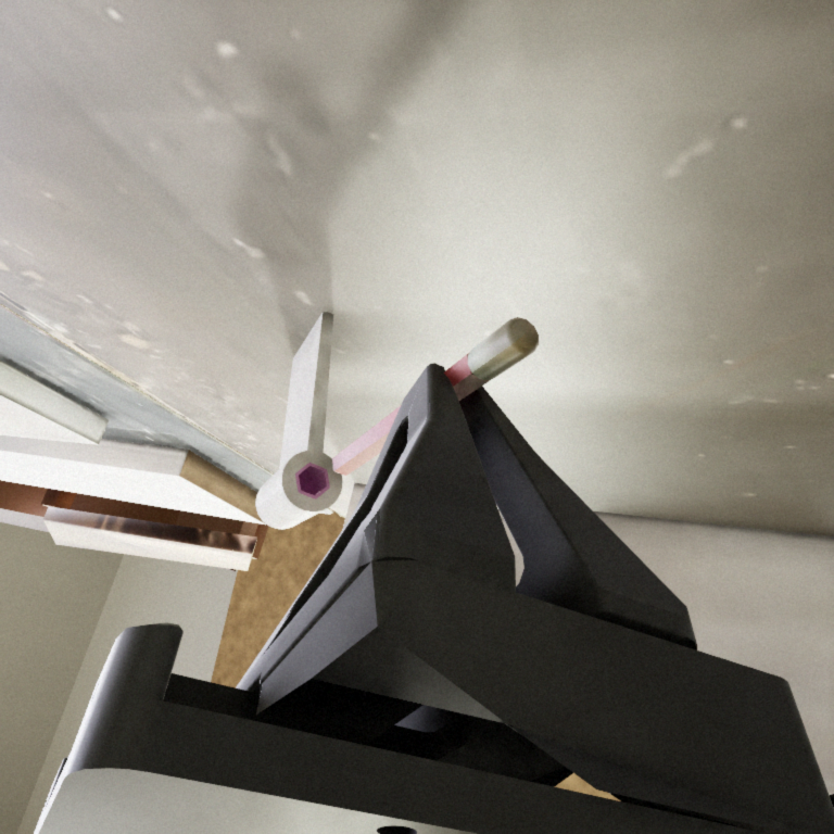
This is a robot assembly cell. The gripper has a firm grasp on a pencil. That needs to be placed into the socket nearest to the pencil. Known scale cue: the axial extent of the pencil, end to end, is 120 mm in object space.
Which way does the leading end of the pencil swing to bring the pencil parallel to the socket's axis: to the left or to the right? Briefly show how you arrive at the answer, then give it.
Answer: Leading end at [334, 470]
50 mm back along its center line: [388, 431]
If it were straight, that would be at [382, 436]
The difference has a component of 6.3 px to the right
At about 3.39 px/mm, that's 6.3 / 3.39 = 1.9 mm
Its tail end leans asin(1.9 / 50) = 2° that way, so its leading end points to the left
So: Right
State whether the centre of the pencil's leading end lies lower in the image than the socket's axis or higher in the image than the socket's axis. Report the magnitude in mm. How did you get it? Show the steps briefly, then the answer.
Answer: Leading end at [334, 470], socket at [312, 480]
Gap along the axis ≈ 0.9 mm
Pushed straight in, it lands at [333, 470]
Its miss has a component of 11.7 px toward the top of the picture
Scale that way ≈ 2.87 px/mm
Offset = 11.7 / 2.87 = 4.1 mm
So: 4.1 mm higher
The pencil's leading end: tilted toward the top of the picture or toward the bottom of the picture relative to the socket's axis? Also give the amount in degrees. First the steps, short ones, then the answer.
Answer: Leading end at [334, 470]
50 mm back along its center line: [388, 431]
If it were straight, that would be at [382, 436]
The difference has a component of 5.7 px toward the top of the picture
At about 3.46 px/mm, that's 5.7 / 3.46 = 1.6 mm
Its tail end leans asin(1.6 / 50) = 2° that way, so its leading end points toward the bottom of the picture
So: 2 degrees down
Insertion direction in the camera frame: [-0.38, 0.26, 0.89]
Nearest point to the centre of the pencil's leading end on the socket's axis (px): [313, 480]
